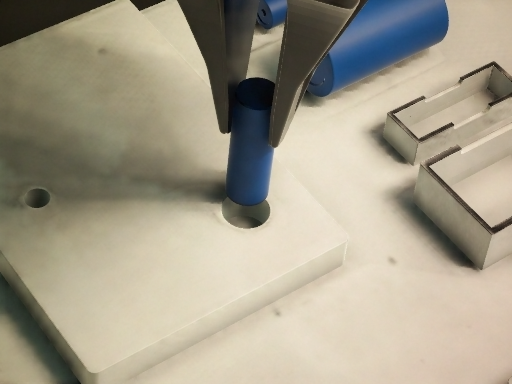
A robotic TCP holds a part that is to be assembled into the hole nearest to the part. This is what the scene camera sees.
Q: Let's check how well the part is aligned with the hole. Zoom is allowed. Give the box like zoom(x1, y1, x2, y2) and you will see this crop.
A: zoom(150, 40, 370, 260)
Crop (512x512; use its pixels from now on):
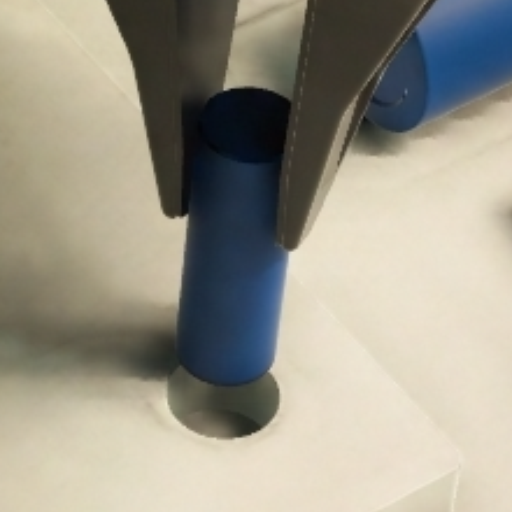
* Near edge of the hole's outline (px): (219, 438)
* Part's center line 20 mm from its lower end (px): (235, 261)
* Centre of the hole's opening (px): (223, 394)
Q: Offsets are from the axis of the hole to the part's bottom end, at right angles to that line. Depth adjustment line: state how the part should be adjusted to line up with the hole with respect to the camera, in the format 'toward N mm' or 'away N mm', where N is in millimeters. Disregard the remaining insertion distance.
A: toward 7.6 mm
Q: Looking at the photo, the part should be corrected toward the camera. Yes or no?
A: Yes
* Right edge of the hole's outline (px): (279, 399)
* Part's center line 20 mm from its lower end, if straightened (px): (232, 262)
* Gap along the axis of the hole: 1.6 mm
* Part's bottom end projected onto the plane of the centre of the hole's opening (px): (224, 357)
